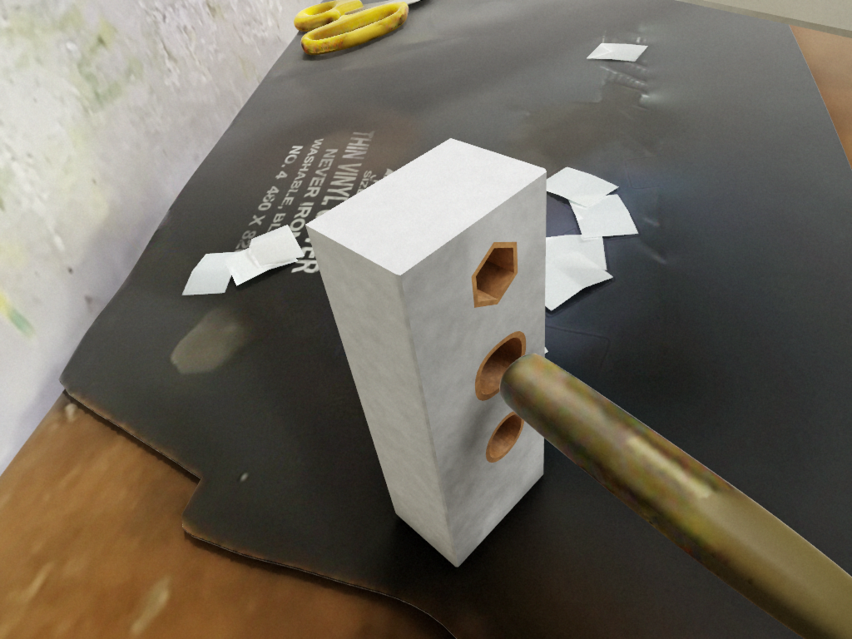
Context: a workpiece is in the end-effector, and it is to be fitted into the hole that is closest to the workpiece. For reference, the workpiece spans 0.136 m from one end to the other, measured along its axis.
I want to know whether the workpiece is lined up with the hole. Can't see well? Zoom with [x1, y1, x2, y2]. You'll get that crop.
[390, 220, 740, 570]
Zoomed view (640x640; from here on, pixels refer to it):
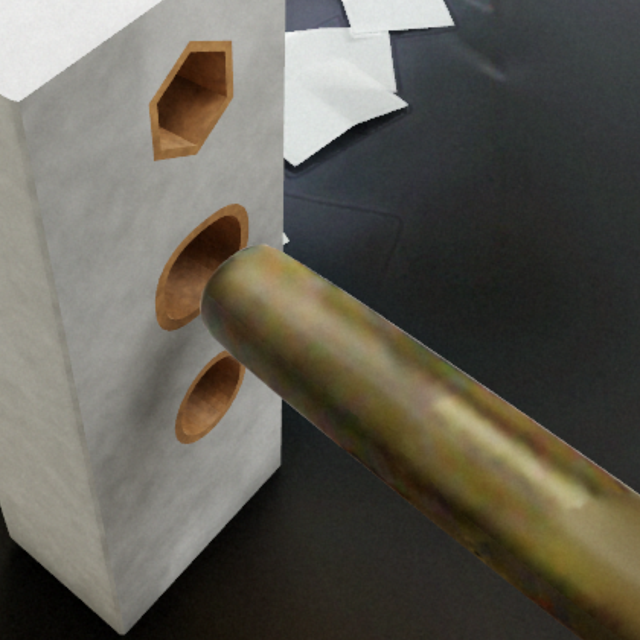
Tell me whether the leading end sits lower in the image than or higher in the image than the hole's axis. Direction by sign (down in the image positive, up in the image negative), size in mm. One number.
-0.2
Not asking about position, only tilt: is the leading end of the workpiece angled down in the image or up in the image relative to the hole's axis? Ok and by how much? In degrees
up, 6°
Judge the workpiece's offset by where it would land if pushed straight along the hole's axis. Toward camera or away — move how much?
1.8 mm away from the camera.
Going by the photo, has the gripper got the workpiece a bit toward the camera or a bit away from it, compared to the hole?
A bit toward the camera, 1.8 mm.
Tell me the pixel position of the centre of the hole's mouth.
(203, 267)
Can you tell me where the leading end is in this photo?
(226, 279)
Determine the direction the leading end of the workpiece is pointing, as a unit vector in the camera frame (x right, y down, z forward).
[-0.65, -0.50, 0.57]
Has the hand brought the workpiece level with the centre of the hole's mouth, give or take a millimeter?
no
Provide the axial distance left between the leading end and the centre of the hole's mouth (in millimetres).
4.1 mm
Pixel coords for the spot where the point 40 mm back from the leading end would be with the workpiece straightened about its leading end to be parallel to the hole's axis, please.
(571, 481)
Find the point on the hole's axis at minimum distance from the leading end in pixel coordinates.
(231, 284)
